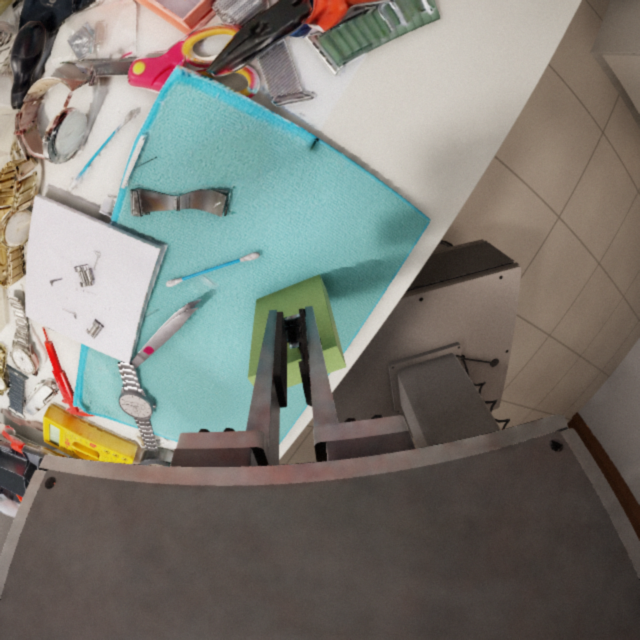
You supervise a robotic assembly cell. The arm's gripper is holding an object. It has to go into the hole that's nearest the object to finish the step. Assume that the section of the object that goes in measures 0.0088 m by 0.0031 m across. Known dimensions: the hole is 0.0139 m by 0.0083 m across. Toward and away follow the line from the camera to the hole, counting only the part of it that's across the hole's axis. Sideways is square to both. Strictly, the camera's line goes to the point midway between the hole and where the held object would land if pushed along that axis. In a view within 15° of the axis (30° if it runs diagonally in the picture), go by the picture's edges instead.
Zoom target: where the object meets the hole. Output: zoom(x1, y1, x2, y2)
zoom(250, 300, 350, 400)
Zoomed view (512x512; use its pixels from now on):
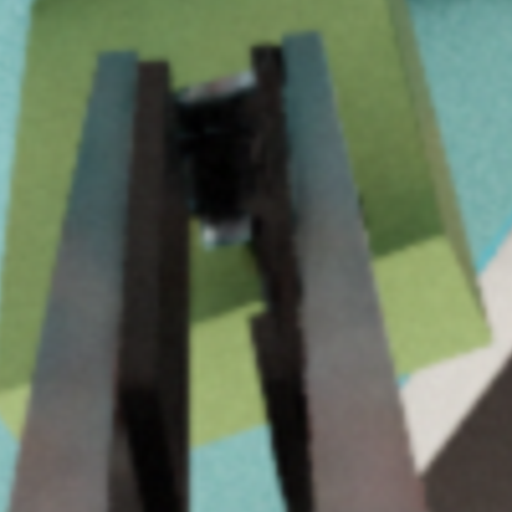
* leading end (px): (240, 236)
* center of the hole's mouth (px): (303, 237)
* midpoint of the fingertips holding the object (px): (219, 132)
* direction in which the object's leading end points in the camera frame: [0.19, 0.81, 0.56]
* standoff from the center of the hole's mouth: 5 mm
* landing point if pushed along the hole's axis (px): (261, 273)
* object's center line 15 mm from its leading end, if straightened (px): (180, 126)

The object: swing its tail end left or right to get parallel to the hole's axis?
left

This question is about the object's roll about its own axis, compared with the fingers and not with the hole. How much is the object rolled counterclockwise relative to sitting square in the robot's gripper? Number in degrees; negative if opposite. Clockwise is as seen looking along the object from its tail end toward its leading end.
+6

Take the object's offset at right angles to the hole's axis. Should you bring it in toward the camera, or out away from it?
Out away from it

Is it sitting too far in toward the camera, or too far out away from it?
Too far in toward the camera
